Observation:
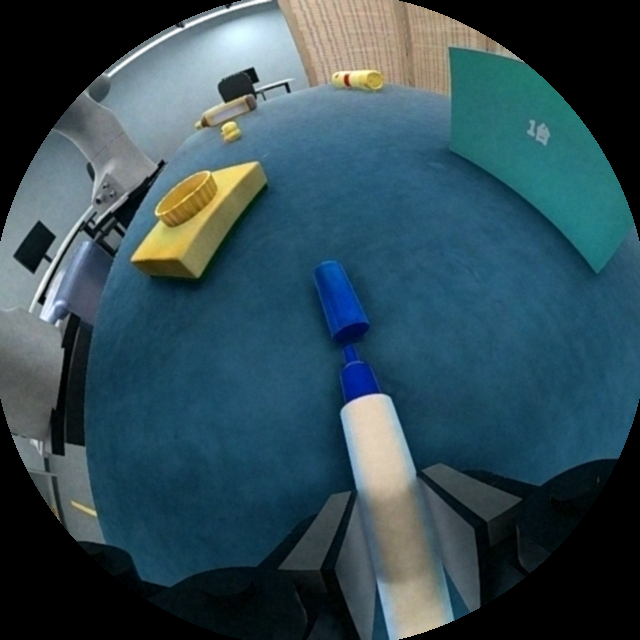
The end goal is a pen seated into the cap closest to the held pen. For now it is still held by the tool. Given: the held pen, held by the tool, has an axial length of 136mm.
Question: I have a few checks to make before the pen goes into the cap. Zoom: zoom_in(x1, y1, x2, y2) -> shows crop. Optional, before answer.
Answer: zoom_in(270, 280, 410, 420)
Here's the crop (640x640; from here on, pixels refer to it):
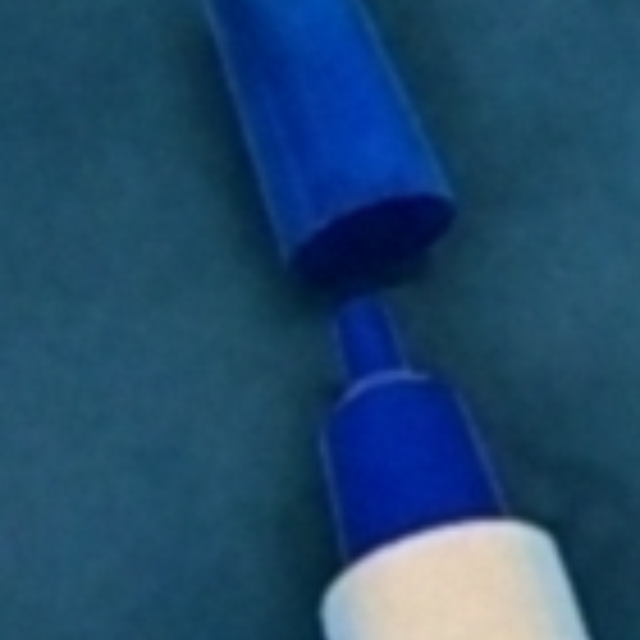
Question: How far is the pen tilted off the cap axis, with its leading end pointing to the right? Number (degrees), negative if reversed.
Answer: 2
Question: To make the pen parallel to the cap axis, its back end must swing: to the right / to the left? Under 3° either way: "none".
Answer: none
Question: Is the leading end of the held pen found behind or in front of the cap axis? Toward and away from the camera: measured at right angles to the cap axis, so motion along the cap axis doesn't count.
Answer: in front
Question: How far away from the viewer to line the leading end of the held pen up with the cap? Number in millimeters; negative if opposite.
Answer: 3
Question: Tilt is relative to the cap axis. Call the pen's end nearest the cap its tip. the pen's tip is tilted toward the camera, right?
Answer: no
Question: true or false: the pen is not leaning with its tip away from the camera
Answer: false
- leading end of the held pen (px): (359, 315)
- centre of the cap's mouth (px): (373, 241)
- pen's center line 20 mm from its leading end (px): (430, 550)
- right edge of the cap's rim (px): (451, 212)
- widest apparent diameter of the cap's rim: 167 px
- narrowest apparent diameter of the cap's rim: 65 px
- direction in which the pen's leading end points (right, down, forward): [-0.14, -0.65, 0.74]
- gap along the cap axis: 6 mm
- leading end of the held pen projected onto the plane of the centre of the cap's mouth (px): (333, 242)
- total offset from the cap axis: 4 mm
